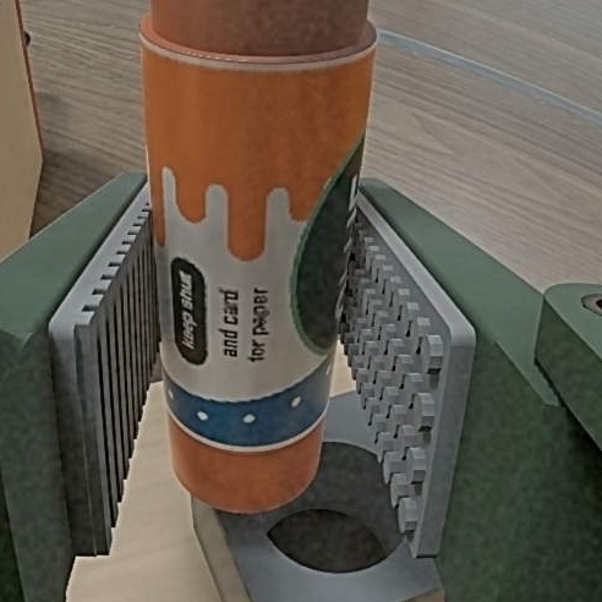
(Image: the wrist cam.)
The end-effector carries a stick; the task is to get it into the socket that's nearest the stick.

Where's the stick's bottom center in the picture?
[244, 452]

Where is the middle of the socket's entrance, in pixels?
[334, 503]

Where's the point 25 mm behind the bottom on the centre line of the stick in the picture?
[247, 352]

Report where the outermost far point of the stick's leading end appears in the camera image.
[253, 399]

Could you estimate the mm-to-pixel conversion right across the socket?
5.0

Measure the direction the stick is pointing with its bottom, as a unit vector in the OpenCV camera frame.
[-0.02, 0.66, 0.75]

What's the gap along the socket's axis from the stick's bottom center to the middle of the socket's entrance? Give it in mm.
14.2 mm

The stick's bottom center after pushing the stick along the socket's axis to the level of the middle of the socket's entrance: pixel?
[244, 494]

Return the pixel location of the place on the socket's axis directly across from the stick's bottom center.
[343, 463]

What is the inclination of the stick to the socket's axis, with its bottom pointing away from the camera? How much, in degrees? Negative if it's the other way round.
-4

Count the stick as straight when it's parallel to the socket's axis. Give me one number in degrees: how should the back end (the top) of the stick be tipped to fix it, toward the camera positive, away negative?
+4°

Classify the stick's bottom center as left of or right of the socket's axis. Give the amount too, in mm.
18.1 mm left

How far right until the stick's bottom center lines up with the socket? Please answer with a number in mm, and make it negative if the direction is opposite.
+18.1

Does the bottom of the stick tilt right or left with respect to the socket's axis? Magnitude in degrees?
0 degrees
